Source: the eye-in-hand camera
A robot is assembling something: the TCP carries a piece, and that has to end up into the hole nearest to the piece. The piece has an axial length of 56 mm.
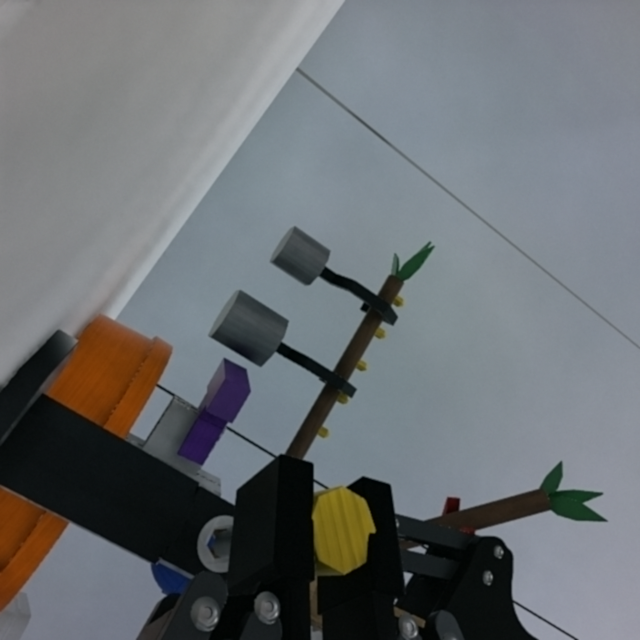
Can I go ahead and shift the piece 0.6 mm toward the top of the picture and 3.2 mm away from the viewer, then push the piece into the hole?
Not yet. Tilt the piece's tail end 5° toward the bottom of the picture and 3° toward the viewer, pivoting on its leading end. Then make that move, and push it straight in.
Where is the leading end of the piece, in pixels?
(217, 545)
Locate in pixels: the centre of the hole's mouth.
(223, 543)
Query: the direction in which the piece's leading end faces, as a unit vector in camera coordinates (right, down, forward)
[-0.54, 0.36, 0.76]
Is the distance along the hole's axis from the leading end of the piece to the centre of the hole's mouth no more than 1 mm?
no
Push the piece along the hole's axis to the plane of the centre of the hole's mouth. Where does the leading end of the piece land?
(211, 544)
